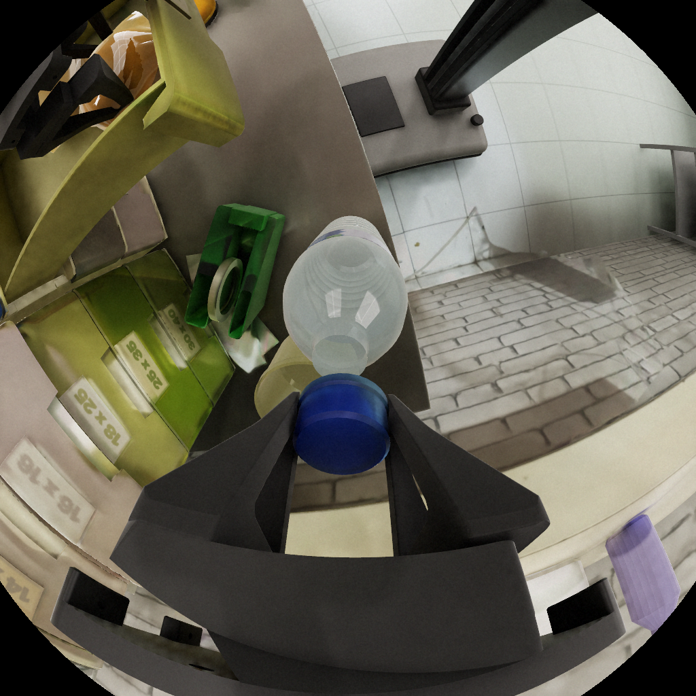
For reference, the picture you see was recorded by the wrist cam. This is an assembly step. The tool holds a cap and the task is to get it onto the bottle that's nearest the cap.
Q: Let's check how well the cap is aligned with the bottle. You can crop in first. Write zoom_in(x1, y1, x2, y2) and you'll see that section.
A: zoom_in(220, 270, 430, 480)
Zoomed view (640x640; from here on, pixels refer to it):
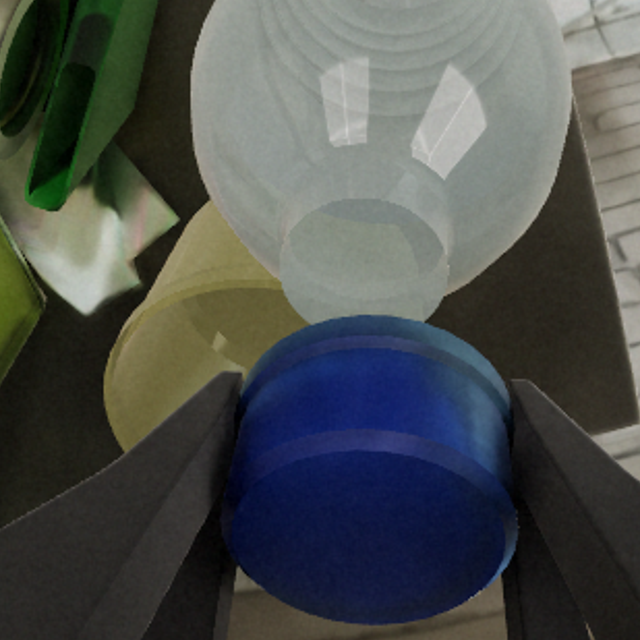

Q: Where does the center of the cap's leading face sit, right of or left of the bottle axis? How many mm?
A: 3.2 mm right

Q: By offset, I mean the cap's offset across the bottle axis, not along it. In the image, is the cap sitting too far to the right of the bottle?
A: Yes

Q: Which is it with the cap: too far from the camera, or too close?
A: Too far from the camera, 4.2 mm.
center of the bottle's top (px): (363, 273)
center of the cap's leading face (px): (374, 427)
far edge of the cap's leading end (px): (366, 519)
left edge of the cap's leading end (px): (237, 416)
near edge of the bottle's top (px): (368, 197)
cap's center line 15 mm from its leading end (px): (369, 514)
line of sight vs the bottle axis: 33°
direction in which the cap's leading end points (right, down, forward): [0.02, -0.50, 0.87]
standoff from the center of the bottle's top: 29.8 mm
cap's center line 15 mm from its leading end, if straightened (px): (369, 515)
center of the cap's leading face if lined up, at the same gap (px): (351, 401)
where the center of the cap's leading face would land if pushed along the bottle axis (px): (382, 297)
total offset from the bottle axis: 5.2 mm
